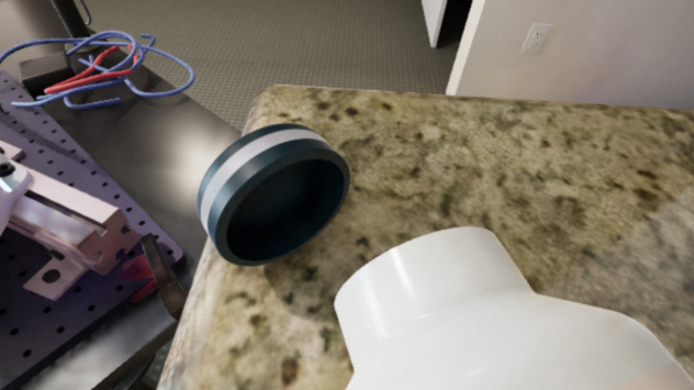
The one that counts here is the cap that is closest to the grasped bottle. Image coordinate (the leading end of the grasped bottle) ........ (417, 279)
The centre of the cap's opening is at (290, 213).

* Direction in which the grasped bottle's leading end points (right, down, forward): [-0.30, -0.75, 0.59]
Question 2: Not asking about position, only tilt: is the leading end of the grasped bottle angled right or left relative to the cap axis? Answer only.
Right
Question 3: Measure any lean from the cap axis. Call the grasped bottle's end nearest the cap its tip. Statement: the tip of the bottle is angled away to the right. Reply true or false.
true
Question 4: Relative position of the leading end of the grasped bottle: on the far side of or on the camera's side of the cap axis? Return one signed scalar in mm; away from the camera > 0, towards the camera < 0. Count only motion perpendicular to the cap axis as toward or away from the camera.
-13
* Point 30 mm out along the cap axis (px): (361, 303)
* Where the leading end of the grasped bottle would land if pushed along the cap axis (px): (307, 160)
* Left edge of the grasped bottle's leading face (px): (340, 315)
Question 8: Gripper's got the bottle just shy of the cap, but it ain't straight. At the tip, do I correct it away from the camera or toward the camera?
Toward
